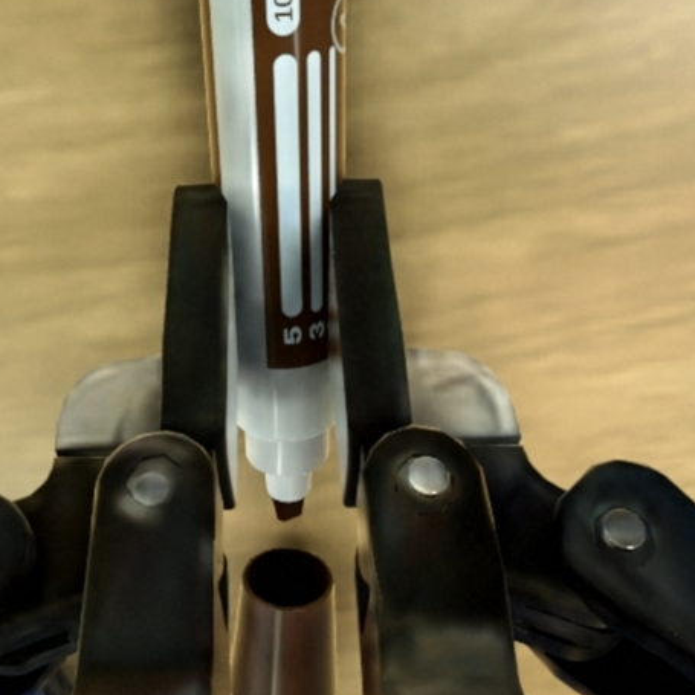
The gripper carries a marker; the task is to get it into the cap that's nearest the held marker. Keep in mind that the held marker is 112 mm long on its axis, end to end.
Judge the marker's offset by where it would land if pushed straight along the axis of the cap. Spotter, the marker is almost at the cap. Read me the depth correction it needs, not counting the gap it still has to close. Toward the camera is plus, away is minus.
-4.1 mm

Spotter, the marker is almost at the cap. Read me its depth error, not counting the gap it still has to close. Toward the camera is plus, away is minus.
+4.1 mm

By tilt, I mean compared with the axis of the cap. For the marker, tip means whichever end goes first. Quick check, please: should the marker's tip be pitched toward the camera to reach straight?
Yes

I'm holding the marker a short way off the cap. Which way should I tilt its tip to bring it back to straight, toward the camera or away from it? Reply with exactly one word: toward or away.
toward

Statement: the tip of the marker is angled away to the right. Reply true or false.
true

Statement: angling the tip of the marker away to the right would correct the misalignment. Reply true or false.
false
